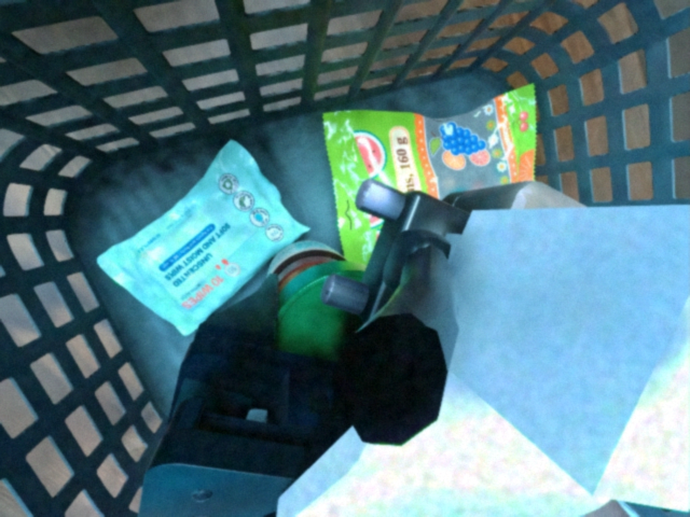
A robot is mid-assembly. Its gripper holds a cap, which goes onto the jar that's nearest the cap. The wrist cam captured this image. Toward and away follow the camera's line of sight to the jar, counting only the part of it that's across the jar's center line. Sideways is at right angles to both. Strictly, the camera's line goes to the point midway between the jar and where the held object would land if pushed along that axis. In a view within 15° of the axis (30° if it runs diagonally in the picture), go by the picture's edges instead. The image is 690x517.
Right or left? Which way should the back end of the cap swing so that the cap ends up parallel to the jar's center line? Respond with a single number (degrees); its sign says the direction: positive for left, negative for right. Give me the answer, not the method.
0

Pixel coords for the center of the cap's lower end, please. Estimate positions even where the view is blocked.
(338, 330)

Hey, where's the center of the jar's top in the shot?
(320, 310)

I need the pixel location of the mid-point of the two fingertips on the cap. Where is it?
(332, 301)

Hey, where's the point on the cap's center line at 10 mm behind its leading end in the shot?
(343, 339)

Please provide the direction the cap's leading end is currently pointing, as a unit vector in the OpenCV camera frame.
[-0.23, -0.16, 0.96]

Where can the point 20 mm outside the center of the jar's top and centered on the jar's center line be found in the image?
(325, 323)

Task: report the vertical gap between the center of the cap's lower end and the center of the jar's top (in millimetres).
35.2

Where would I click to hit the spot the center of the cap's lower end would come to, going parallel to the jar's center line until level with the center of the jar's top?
(326, 306)
